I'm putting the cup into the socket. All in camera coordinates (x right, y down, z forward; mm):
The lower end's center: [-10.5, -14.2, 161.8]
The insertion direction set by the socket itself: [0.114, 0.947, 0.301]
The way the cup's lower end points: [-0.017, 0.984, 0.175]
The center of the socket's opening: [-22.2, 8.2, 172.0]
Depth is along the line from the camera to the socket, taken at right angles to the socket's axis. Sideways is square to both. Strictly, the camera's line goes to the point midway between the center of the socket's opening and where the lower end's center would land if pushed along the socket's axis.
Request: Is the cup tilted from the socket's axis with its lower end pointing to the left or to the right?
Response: Left
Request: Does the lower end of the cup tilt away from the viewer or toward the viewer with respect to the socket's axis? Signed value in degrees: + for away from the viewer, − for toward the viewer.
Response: -7
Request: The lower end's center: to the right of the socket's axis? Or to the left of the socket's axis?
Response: Right
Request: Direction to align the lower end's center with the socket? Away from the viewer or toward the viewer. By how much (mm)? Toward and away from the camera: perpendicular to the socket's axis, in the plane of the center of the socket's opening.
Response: Away, 4.8 mm
